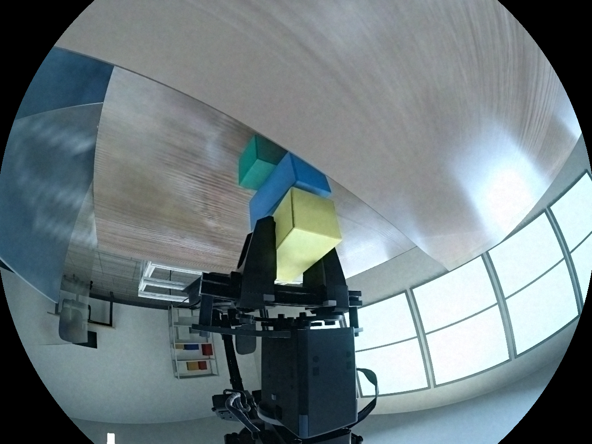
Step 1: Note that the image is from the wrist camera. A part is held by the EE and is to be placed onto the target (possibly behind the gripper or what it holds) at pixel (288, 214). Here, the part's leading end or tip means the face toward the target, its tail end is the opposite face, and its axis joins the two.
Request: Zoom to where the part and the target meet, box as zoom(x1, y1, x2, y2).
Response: zoom(190, 130, 350, 290)
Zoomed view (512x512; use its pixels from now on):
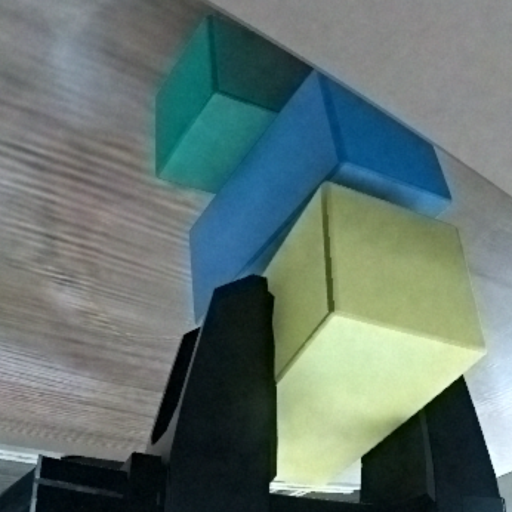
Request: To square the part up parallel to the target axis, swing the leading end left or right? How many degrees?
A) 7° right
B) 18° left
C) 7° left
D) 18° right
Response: C
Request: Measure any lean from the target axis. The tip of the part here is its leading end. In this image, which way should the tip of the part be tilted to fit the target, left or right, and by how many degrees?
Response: Left, 7 degrees
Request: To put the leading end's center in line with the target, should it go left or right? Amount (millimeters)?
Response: right, 0.3 mm
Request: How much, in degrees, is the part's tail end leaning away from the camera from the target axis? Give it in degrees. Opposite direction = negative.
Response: -8
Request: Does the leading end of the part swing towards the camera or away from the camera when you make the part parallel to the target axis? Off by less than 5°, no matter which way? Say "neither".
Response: towards
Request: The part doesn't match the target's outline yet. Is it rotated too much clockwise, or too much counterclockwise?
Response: It's rotated too much counterclockwise.
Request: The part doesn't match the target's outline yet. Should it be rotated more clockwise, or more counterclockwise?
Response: It should be rotated more clockwise.
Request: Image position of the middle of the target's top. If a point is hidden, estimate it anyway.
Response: (314, 269)
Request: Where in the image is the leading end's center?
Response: (318, 299)
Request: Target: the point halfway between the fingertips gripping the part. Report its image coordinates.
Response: (319, 321)
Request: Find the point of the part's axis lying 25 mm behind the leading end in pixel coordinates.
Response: (324, 407)
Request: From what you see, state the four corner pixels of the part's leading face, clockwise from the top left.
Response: (323, 176), (459, 224), (315, 382), (206, 358)
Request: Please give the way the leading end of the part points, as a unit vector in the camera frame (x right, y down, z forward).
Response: [-0.06, -0.79, 0.62]
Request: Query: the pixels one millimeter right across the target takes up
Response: 4.7
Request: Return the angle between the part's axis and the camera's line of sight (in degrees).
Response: 52°
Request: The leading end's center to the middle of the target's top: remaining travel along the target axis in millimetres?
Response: 7.7 mm
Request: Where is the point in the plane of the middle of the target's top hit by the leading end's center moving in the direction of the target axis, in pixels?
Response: (312, 268)
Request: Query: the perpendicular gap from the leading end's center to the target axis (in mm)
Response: 0.5 mm
